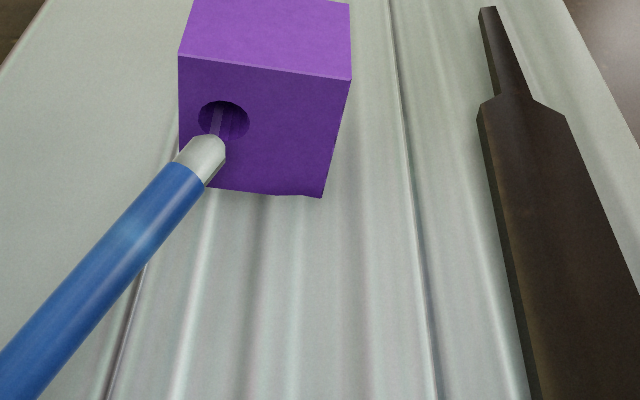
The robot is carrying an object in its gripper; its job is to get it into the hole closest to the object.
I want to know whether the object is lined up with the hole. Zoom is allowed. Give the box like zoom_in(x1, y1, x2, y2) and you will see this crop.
zoom_in(70, 0, 310, 240)
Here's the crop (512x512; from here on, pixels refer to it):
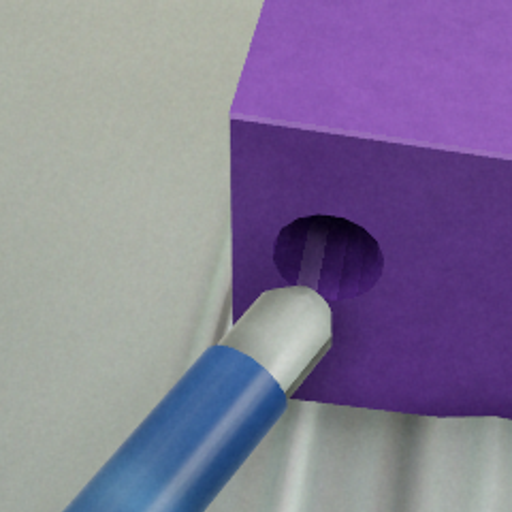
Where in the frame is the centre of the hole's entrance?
(328, 258)
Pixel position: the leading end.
(311, 303)
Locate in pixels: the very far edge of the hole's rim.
(320, 299)
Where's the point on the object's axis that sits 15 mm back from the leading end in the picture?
(228, 402)
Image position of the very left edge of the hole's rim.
(272, 246)
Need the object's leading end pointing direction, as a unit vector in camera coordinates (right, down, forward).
[0.46, -0.71, 0.54]
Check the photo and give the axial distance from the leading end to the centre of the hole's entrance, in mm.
13
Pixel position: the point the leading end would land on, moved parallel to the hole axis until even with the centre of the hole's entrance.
(326, 229)
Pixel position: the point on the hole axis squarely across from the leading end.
(313, 333)
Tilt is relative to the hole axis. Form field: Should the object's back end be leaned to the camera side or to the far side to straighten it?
The back end should be leaned 12° to the camera side.
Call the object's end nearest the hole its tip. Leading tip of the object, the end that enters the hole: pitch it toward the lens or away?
Away
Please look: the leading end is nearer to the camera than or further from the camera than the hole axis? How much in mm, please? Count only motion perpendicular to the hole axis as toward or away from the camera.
4 mm nearer
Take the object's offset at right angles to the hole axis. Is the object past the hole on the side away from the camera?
No
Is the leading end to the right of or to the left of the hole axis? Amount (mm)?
1 mm left
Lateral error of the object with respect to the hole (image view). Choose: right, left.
Left
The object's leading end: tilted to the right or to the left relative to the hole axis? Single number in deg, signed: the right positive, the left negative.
+24
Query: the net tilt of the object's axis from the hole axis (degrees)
27
